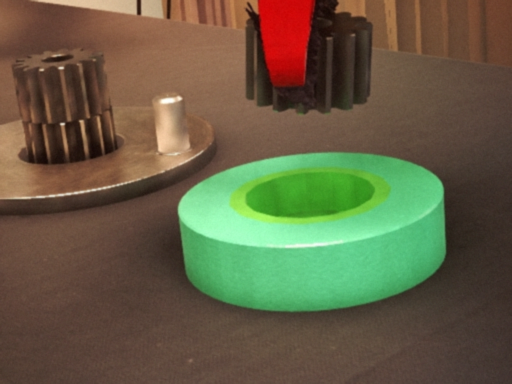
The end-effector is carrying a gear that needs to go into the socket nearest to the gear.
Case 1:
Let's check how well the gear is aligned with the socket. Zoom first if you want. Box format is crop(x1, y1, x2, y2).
crop(210, 50, 440, 280)
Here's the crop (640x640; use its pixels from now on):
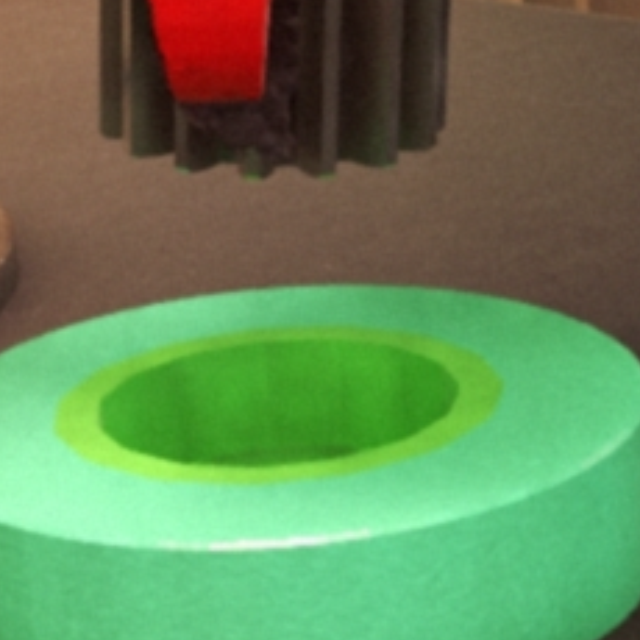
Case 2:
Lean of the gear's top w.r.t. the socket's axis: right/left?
right
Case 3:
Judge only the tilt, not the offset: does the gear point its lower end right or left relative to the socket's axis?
left
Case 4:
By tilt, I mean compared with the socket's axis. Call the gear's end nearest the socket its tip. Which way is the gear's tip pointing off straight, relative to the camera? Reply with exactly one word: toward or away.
away
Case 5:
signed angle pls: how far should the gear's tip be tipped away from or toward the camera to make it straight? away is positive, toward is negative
-2°
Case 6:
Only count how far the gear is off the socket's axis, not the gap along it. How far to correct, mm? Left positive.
2.0 mm
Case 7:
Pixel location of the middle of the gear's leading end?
(270, 126)
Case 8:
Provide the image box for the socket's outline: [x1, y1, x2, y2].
[98, 339, 460, 466]
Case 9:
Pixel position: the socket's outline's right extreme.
(459, 385)
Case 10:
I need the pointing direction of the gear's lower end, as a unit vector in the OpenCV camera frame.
[0.00, 0.93, 0.38]
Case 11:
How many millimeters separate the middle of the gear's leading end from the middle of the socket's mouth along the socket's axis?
35.7 mm
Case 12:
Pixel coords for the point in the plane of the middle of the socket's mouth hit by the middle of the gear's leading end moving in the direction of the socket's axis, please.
(292, 398)
